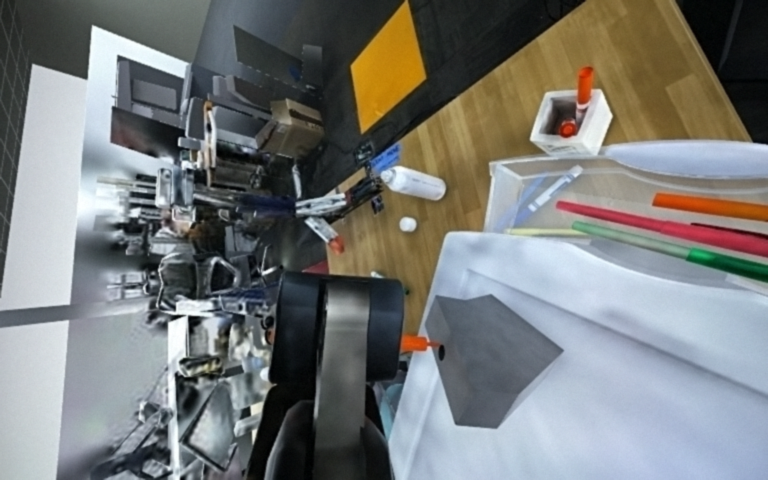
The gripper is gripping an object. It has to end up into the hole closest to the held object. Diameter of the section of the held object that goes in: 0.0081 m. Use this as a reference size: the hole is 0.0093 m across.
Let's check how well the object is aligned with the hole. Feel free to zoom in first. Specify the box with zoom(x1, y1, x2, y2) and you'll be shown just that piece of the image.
zoom(370, 300, 470, 400)
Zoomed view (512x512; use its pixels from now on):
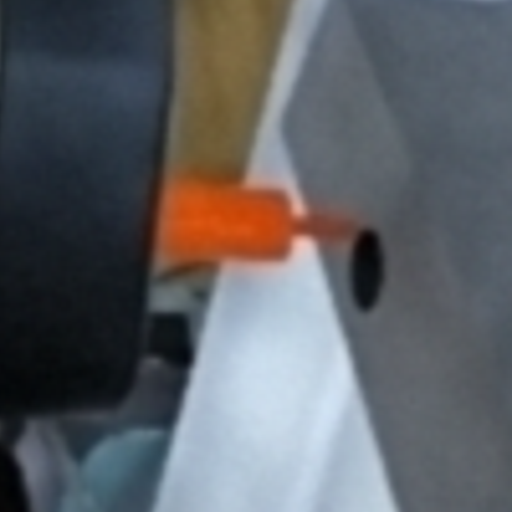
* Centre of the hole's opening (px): [366, 269]
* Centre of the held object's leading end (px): [358, 230]
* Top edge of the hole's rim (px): [368, 227]
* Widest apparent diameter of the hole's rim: 83 px
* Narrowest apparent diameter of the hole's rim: 32 px
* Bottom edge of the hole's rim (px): [363, 312]
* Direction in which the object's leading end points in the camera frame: [0.98, 0.12, 0.17]
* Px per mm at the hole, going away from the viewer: 3.6
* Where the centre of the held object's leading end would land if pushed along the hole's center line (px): [367, 231]
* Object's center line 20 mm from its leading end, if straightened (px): [198, 207]
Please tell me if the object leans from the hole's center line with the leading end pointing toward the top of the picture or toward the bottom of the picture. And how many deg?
Up, 4°
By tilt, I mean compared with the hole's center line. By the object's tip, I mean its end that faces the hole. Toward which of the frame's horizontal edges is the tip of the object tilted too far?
Toward the top edge
